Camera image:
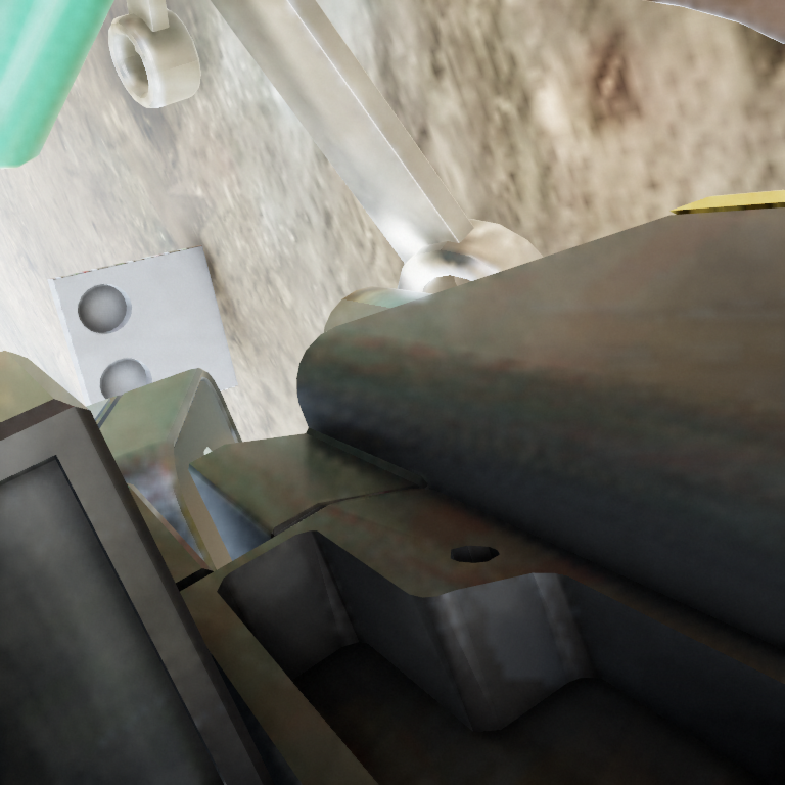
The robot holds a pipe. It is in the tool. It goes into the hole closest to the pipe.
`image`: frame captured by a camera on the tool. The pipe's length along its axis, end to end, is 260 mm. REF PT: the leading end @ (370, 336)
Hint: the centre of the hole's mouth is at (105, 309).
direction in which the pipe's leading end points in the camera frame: [-0.46, -0.17, 0.87]
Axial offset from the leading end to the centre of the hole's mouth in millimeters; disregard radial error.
Unclear when looking along the axis: roughly 247 to 295 mm. A side view would help.
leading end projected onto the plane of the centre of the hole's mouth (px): (105, 309)
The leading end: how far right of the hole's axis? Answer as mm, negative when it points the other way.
0.4
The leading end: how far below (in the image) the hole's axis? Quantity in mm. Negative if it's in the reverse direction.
0.1
